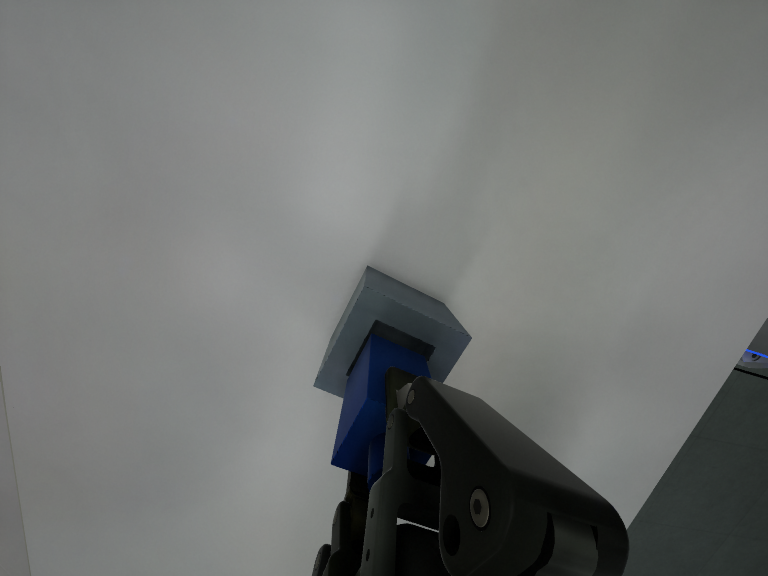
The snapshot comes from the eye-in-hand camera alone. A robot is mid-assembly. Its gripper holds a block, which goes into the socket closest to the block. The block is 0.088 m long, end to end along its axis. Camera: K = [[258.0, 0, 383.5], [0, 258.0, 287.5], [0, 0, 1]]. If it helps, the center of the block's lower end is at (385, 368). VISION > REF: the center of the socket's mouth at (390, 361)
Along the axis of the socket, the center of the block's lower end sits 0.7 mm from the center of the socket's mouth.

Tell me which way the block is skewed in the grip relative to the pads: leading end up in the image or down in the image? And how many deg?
Hard to tell from this view: probably between 7° up and 45° down. I'd look again from closer, or from another side.

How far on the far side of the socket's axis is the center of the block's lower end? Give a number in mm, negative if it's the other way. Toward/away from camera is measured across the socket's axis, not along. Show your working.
Leading end at (385, 368), socket at (390, 361)
Gap along the axis ≈ 0.7 mm
Pushed straight in, it lands at (385, 368)
Its miss has a component of 6.1 px away from the camera
Scale that way ≈ 1.17 px/mm
Offset = 6.1 / 1.17 = 5.2 mm
Answer: +5.2

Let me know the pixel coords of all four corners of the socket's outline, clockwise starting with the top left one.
(375, 319), (436, 347), (404, 399), (345, 375)

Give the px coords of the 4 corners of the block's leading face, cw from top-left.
(371, 332), (425, 356), (398, 401), (346, 380)

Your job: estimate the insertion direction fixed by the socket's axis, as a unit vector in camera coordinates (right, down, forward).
[-0.04, -0.26, 0.96]

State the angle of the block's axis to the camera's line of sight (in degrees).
33

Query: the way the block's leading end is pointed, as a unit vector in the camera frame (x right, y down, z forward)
[-0.02, -0.27, 0.96]
